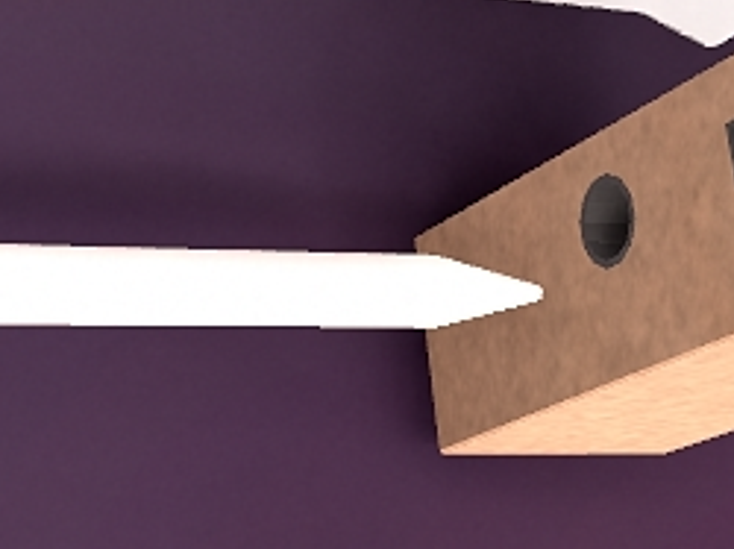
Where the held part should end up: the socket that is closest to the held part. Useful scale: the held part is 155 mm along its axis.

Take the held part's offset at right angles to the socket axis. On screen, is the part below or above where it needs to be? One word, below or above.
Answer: below
